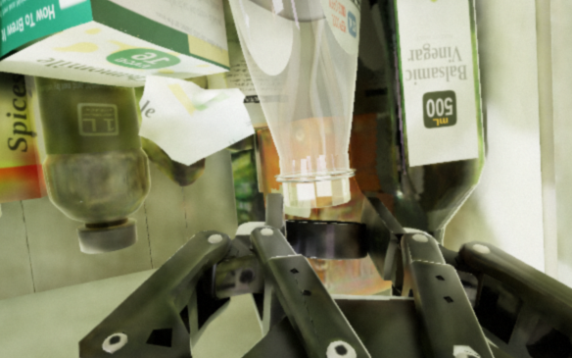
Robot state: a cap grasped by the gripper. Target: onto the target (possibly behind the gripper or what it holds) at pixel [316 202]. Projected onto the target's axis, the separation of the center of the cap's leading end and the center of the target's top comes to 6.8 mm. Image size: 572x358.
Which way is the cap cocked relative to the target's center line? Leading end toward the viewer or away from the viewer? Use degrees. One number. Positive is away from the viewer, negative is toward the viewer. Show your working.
Leading end at (323, 220)
10 mm back along its center line: (323, 242)
If it were straight, that would be at (325, 241)
The difference has a component of 1.1 px toward the viewer
At about 0.61 px/mm, that's 1.1 / 0.61 = 1.8 mm
Its back end leans asin(1.8 / 10) = 10° that way, so its leading end points away from the viewer
Answer: 10
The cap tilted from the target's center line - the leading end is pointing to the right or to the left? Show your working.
Leading end at (323, 220)
10 mm back along its center line: (323, 242)
If it were straight, that would be at (325, 241)
The difference has a component of 1.8 px to the left
At about 2.15 px/mm, that's 1.8 / 2.15 = 0.8 mm
Its back end leans asin(0.8 / 10) = 5° that way, so its leading end points to the right
Answer: Right
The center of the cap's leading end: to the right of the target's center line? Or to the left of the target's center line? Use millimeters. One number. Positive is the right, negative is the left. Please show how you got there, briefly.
Leading end at (323, 220), target at (316, 202)
Gap along the axis ≈ 6.8 mm
Pushed straight on, it lands at (322, 206)
Its miss has a component of 5.4 px to the right
Scale that way ≈ 2.06 px/mm
Offset = 5.4 / 2.06 = 2.6 mm
Answer: 2.6
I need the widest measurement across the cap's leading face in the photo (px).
83
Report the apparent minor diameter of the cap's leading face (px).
4
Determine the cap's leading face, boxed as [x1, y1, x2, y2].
[283, 218, 366, 223]
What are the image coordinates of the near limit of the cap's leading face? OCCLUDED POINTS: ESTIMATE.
(325, 223)
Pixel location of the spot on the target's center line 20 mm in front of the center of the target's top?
(319, 240)
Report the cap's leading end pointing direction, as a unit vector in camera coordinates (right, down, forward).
[0.02, -1.00, 0.08]
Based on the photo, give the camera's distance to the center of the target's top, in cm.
17.6 cm
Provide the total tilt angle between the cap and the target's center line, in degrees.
11
